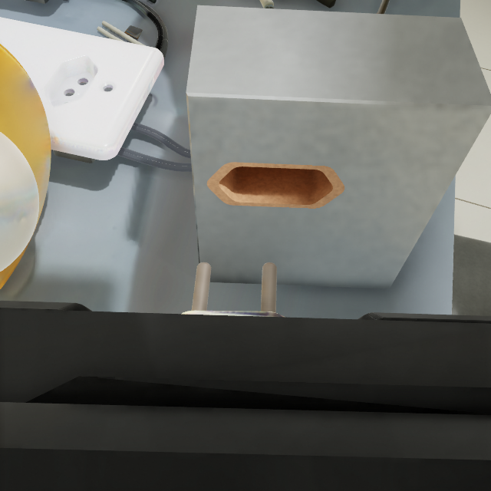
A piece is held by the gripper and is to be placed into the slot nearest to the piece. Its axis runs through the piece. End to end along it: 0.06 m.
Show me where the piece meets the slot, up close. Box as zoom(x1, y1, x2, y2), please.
zoom(130, 80, 420, 370)
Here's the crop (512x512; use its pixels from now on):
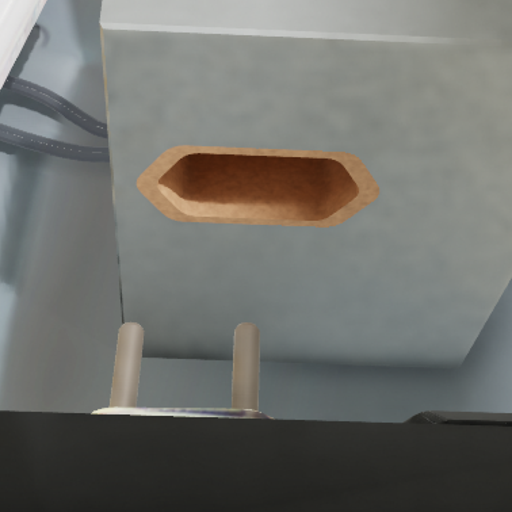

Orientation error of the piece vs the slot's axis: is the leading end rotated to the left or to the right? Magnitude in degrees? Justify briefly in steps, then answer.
Leading end at [189, 325]
10 mm back along its center line: [185, 377]
If it were straight, that would be at [187, 377]
The difference has a component of 2.0 px to the left
At about 6.07 px/mm, that's 2.0 / 6.07 = 0.3 mm
Its tail end leans asin(0.3 / 10) = 2° that way, so its leading end points to the right
Final answer: right, 2°

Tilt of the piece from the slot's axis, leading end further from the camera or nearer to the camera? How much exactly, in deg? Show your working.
If it were straight, the piece would be seen about 58° from end-on
It's seen about 59° from end-on
Its tail end leans 59 - 58 = 1° further from the camera, so its leading end points nearer to the camera
Final answer: nearer, 1°

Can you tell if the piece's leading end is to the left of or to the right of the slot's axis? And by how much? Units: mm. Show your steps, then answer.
Leading end at [189, 325], slot at [258, 188]
Gap along the axis ≈ 31.2 mm
Pushed straight in, it lands at [194, 186]
Its miss has a component of 64.1 px to the left
Scale that way ≈ 5.24 px/mm
Offset = 64.1 / 5.24 = 12.2 mm
Final answer: left, 12.2 mm

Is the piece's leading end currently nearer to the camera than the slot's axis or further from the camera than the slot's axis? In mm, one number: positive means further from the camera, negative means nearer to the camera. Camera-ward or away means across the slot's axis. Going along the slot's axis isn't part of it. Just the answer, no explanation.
-0.7

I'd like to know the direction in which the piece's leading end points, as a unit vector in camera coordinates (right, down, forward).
[0.05, -0.83, 0.55]

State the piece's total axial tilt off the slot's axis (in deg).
2°
